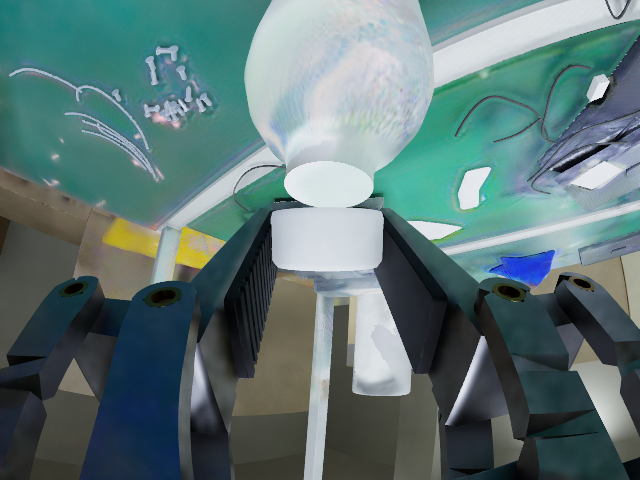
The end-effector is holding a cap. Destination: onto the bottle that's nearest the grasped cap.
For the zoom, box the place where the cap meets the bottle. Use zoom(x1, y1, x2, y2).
zoom(240, 140, 410, 310)
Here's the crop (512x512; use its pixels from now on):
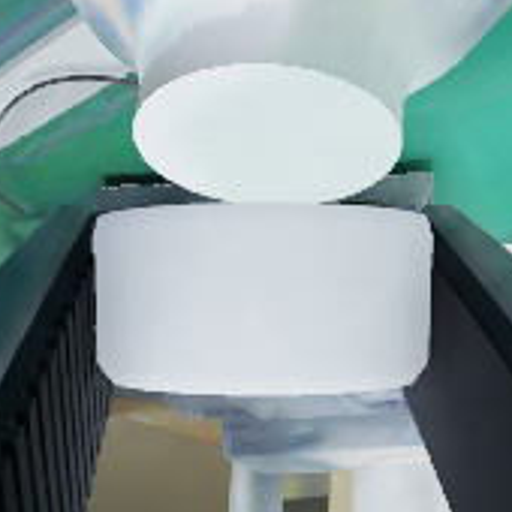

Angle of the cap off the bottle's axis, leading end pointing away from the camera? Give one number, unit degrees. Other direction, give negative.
-22

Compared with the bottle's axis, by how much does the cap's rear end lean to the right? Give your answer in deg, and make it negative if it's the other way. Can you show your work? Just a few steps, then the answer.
Leading end at [262, 220]
10 mm back along its center line: [262, 314]
If it were straight, that would be at [257, 307]
The difference has a component of 6.0 px to the right
At about 9.59 px/mm, that's 6.0 / 9.59 = 0.6 mm
Its rear end leans asin(0.6 / 10) = 3° that way, so its leading end points to the left
=> 3

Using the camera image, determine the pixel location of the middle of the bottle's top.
[266, 143]

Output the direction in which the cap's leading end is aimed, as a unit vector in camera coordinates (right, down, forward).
[0.00, -1.00, 0.00]

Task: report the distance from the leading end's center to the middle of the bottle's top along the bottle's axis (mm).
9.7 mm

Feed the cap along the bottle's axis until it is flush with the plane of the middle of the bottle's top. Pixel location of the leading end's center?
[267, 142]
